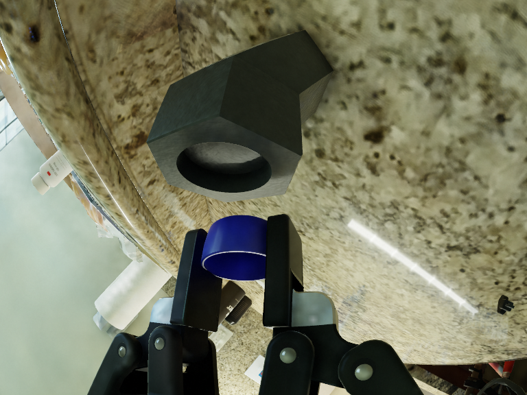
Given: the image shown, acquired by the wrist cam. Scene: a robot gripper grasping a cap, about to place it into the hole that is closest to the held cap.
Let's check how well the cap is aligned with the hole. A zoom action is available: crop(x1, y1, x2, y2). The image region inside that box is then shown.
crop(130, 110, 370, 350)
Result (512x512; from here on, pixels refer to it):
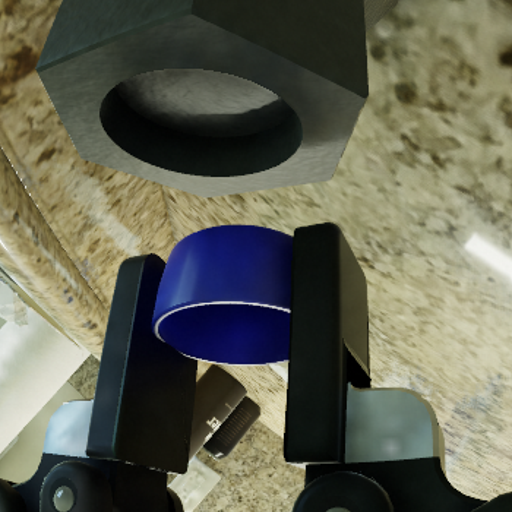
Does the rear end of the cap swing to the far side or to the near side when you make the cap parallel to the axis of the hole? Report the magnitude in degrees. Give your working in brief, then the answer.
If it were straight, the cap would be seen about 74° from end-on
It's seen about 61° from end-on
Its rear end leans 74 - 61 = 13° to the near side, so its leading end points to the far side
So: far side, 13°
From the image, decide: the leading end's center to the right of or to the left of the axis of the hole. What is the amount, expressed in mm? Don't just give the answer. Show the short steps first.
Leading end at [244, 262], hole at [199, 132]
Gap along the axis ≈ 17.9 mm
Pushed straight in, it lands at [251, 175]
Its miss has a component of 56.0 px right
Scale that way ≈ 5.42 px/mm
Offset = 56.0 / 5.42 = 10.3 mm
So: right, 10.3 mm
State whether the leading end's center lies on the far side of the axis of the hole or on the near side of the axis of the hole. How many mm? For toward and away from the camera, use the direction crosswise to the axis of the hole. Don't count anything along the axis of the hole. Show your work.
Leading end at [244, 262], hole at [199, 132]
Gap along the axis ≈ 17.9 mm
Pushed straight in, it lands at [251, 175]
Its miss has a component of 37.5 px to the far side
Scale that way ≈ 2.5 px/mm
Offset = 37.5 / 2.5 = 15.0 mm
So: far side, 15.0 mm
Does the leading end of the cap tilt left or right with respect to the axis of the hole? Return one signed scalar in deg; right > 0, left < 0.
1
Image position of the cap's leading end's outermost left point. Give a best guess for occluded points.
[168, 254]
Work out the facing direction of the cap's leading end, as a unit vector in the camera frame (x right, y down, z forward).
[0.02, -0.79, 0.62]
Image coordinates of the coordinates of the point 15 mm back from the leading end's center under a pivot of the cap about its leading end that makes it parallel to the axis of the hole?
[238, 343]
